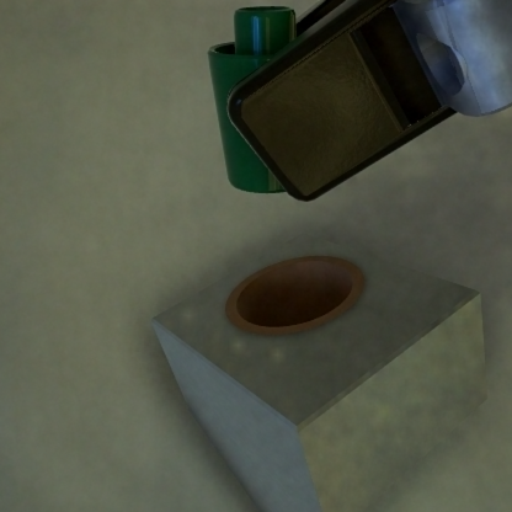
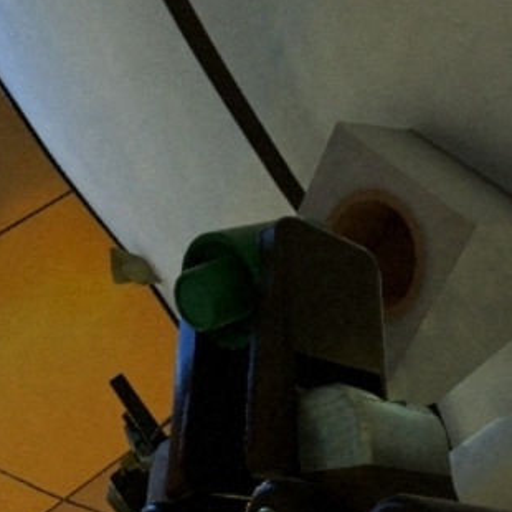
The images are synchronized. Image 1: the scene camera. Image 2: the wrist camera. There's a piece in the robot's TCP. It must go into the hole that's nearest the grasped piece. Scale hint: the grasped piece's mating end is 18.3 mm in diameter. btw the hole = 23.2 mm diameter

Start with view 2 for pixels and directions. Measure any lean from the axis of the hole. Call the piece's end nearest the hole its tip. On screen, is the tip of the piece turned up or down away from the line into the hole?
up
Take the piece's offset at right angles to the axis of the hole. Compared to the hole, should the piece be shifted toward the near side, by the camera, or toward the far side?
Toward the far side, 5 mm.
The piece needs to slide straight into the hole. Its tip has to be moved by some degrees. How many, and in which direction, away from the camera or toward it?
3 degrees, toward the camera.
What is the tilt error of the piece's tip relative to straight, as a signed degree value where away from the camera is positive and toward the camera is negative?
+3°
